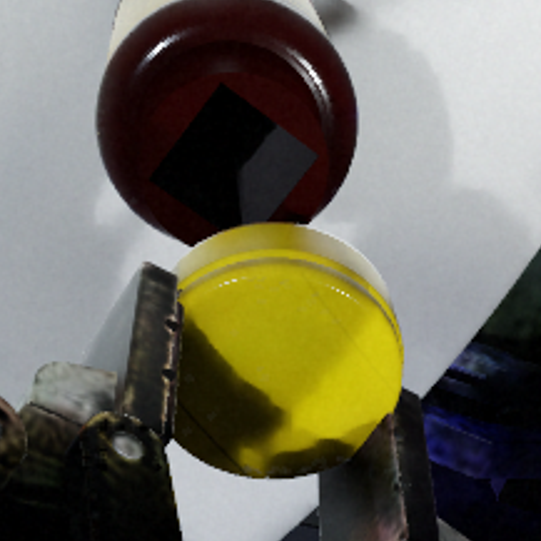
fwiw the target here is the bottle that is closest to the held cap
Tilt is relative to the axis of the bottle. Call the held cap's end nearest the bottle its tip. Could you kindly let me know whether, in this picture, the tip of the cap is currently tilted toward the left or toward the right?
The tip is tilted toward the right.
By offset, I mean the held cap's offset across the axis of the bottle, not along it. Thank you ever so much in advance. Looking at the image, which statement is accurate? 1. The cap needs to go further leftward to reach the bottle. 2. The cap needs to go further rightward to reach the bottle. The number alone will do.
1
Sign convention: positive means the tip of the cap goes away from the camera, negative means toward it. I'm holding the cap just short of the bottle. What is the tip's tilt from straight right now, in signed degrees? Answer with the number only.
-7
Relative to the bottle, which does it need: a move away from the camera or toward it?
toward
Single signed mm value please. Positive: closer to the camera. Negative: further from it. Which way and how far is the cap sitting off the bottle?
-21.1
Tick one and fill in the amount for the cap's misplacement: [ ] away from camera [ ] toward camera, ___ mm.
Away from camera, 21.1 mm
